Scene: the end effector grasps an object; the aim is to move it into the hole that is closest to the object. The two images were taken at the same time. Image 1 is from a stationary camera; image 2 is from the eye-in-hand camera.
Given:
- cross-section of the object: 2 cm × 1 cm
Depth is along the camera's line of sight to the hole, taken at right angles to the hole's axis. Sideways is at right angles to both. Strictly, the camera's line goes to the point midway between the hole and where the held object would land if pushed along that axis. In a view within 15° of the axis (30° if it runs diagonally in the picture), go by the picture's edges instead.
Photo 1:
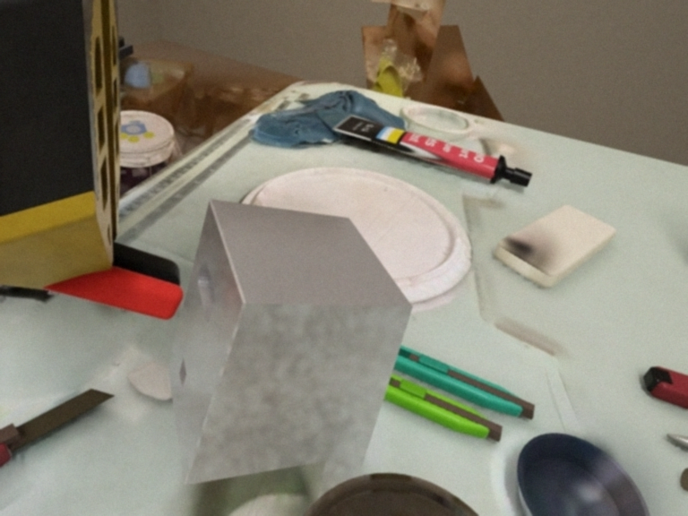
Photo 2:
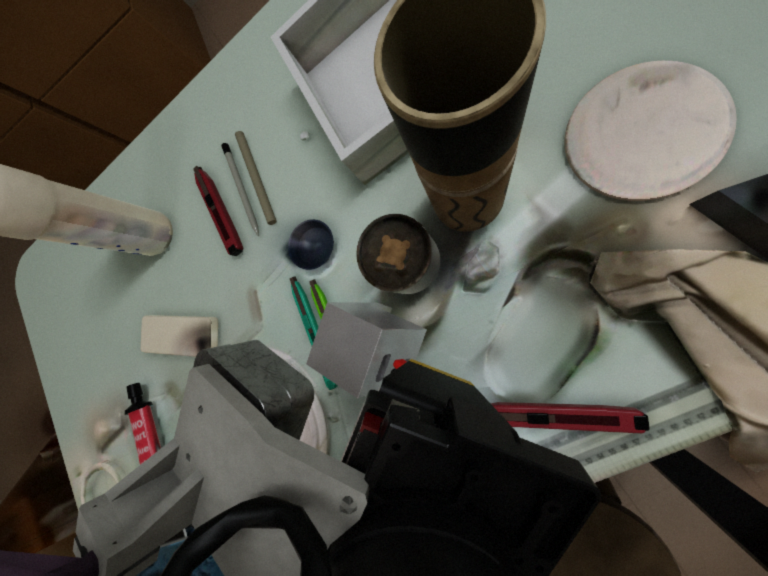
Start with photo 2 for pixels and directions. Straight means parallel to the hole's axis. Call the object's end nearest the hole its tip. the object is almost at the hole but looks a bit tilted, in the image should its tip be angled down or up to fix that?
its tip should be angled down.
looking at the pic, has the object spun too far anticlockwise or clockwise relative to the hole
anticlockwise
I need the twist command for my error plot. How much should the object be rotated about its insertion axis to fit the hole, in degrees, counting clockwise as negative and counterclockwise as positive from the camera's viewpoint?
-6.4°
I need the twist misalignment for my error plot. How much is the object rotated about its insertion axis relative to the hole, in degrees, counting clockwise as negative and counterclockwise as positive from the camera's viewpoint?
6.4°
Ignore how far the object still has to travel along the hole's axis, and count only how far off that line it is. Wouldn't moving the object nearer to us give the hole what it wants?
No
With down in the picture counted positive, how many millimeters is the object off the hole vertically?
-2.3 mm
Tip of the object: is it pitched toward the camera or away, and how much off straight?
Away, 9.6°
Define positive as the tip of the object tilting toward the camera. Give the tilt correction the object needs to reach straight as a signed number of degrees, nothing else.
9.6
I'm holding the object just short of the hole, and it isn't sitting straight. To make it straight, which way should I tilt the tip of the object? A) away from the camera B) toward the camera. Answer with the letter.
B
